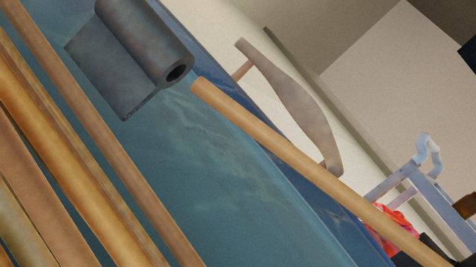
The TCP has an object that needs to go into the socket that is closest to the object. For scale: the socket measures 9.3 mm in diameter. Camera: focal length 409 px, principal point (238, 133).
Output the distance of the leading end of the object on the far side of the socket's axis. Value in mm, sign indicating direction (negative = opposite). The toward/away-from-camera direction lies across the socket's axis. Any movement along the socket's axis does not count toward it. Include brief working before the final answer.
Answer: Leading end at (195, 83), socket at (176, 73)
Gap along the axis ≈ 7.6 mm
Pushed straight in, it lands at (183, 68)
Its miss has a component of 1.0 px further from the camera
Scale that way ≈ 0.98 px/mm
Offset = 1.0 / 0.98 = 1.0 mm
=> 1.0
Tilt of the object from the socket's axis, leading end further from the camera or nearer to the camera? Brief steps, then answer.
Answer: If it were straight, the object would be seen about 71° from end-on
It's seen about 75° from end-on
Its tail end leans 75 - 71 = 4° further from the camera, so its leading end points nearer to the camera
=> nearer
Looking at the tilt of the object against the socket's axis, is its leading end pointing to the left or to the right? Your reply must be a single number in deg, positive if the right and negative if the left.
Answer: -12
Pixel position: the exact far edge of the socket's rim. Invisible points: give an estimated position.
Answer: (179, 76)
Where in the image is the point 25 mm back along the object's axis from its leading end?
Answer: (248, 123)
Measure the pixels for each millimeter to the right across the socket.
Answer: 2.7
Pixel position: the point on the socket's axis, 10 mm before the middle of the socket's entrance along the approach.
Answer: (192, 92)
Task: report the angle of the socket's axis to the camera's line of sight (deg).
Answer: 69 degrees
